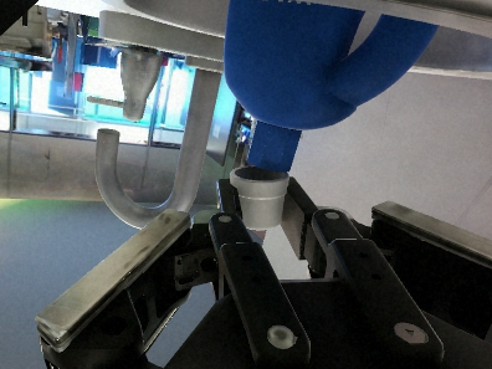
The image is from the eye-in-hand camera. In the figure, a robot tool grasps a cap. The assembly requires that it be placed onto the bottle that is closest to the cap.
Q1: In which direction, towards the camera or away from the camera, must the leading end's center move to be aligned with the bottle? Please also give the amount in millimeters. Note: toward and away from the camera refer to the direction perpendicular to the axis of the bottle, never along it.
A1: Unclear from this view: somewhere between 3 mm towards and 8 mm away. A closer look or another angle would help.
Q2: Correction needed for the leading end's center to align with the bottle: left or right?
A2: right
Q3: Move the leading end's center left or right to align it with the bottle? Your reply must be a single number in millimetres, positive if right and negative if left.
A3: 3
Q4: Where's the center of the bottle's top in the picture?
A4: [267, 164]
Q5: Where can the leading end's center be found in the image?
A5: [259, 173]
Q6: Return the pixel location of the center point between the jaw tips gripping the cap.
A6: [254, 195]
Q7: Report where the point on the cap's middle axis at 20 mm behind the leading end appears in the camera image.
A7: [257, 215]
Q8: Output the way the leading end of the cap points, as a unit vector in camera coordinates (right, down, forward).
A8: [-0.02, -0.95, -0.32]
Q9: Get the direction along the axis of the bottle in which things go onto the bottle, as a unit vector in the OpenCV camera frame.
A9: [0.18, -0.93, -0.33]
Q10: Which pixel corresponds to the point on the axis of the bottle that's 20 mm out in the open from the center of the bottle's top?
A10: [256, 205]
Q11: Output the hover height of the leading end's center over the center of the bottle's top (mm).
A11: 4 mm
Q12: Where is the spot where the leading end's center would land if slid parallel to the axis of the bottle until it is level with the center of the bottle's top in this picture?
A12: [261, 165]
